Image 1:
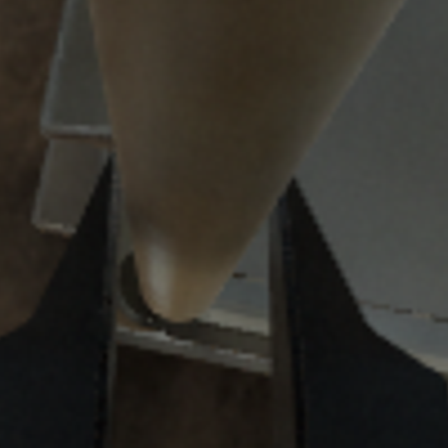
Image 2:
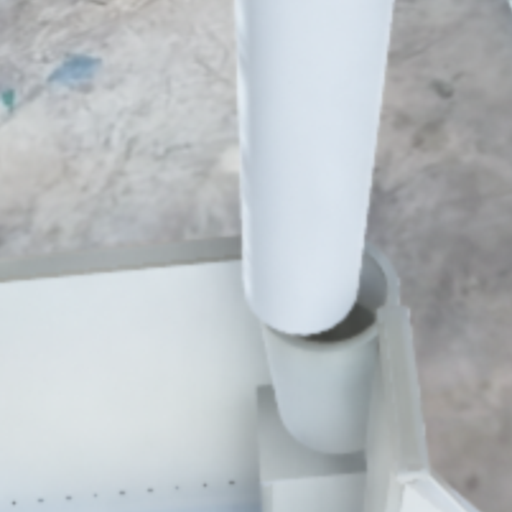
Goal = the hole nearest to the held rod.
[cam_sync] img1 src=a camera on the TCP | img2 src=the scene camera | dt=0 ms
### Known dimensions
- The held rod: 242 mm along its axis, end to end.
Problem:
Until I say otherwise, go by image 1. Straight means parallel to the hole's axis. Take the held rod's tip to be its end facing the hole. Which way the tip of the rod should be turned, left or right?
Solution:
It should be turned to the left.
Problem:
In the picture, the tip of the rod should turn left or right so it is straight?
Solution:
left
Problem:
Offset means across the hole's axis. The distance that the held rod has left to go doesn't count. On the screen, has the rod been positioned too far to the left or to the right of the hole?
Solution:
It has been positioned too far to the right.
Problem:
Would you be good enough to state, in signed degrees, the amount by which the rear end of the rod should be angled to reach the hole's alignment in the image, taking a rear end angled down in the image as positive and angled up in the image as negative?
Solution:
+2°
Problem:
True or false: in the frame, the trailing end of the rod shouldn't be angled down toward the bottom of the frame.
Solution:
False
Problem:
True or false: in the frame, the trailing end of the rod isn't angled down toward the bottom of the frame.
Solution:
True
